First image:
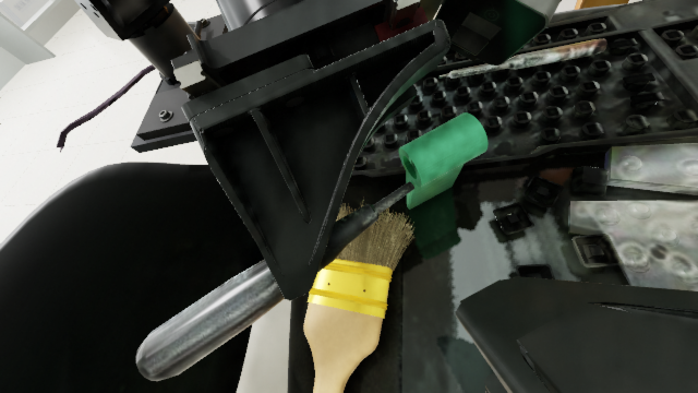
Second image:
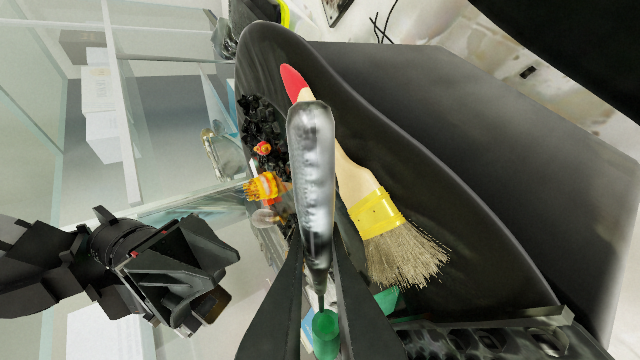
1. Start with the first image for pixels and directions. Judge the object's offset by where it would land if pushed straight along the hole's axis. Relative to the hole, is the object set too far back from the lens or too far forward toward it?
Too far forward toward the lens, 2.6 mm.
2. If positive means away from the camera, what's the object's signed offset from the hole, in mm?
-2.6 mm
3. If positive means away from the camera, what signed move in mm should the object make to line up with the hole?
+2.6 mm
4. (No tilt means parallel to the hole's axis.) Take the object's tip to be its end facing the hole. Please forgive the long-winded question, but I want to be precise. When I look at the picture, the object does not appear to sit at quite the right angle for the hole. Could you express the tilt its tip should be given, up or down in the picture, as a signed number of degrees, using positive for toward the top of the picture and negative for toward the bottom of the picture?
-6°
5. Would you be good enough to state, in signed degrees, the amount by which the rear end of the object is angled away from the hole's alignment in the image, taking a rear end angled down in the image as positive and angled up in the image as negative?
+6°
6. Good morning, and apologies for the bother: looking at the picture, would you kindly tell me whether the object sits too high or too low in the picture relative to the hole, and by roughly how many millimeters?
Too low, by 8.2 mm
